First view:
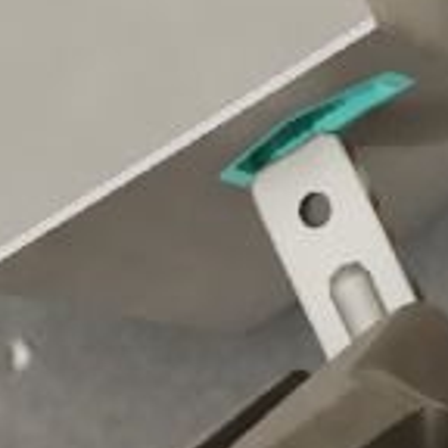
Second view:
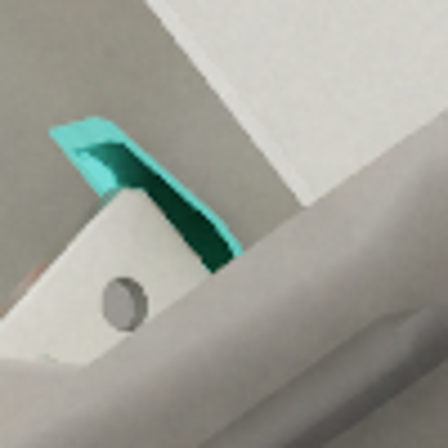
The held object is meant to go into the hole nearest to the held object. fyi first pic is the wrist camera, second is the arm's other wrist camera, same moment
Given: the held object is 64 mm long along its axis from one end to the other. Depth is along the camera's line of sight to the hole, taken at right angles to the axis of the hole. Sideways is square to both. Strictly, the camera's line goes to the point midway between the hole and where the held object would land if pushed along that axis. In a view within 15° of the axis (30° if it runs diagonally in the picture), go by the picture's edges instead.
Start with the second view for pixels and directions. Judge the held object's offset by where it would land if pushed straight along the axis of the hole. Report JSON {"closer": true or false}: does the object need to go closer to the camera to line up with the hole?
{"closer": false}
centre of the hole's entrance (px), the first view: (309, 127)
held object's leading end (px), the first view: (290, 150)
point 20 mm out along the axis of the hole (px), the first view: (446, 421)
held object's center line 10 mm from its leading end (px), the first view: (359, 296)
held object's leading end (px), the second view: (176, 237)
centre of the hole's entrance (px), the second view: (183, 239)
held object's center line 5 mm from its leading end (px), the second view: (104, 319)
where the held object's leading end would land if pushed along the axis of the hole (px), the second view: (196, 214)
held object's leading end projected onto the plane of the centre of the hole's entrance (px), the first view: (281, 131)

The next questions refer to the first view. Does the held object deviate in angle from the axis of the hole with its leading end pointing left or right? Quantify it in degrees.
0 degrees
